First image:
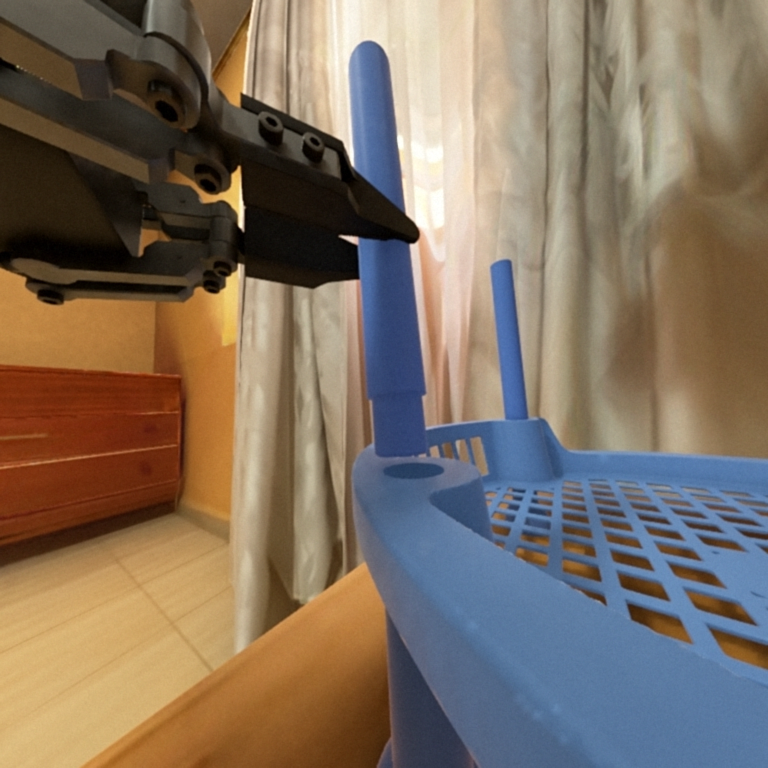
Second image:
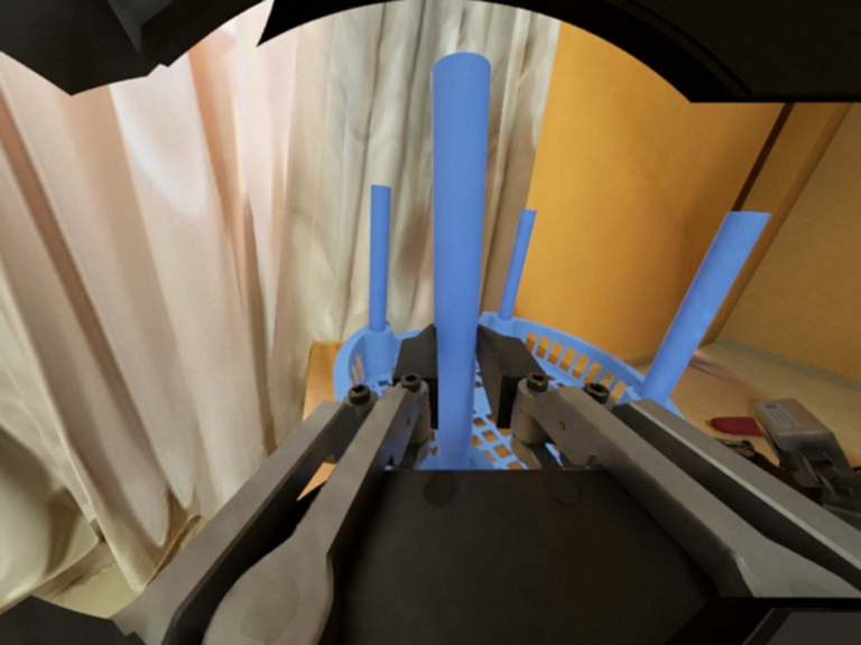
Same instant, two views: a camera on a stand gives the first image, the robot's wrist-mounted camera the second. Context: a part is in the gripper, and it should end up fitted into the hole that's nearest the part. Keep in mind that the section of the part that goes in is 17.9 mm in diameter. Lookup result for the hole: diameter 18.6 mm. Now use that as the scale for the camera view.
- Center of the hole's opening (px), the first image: [413, 469]
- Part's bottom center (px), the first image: [401, 455]
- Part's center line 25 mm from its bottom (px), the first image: [395, 383]
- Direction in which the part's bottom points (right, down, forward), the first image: [0.07, 0.97, -0.22]
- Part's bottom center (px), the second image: [452, 462]
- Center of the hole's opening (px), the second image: [464, 468]
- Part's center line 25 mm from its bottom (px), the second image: [453, 429]
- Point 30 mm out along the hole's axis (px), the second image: [472, 430]
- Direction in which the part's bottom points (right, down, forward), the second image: [0.01, 0.94, 0.33]
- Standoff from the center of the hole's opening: 3.4 mm
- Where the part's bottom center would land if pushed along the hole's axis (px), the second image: [452, 467]
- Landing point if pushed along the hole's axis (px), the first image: [402, 465]
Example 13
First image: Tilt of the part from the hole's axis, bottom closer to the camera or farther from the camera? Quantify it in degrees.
7 degrees closer
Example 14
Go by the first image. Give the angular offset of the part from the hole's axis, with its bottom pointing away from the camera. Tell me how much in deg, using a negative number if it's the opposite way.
-7
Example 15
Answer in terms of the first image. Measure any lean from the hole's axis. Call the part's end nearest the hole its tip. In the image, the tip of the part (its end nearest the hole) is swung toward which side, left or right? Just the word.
right
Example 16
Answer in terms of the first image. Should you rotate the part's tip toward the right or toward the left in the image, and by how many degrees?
Toward the left, 2°
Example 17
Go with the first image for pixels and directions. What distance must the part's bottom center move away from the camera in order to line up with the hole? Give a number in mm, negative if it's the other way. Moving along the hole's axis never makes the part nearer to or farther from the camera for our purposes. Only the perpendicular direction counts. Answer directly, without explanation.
-6.4
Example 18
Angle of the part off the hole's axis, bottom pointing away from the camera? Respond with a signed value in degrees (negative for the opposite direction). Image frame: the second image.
-1
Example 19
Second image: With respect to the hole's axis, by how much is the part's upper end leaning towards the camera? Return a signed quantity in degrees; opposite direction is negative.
-1
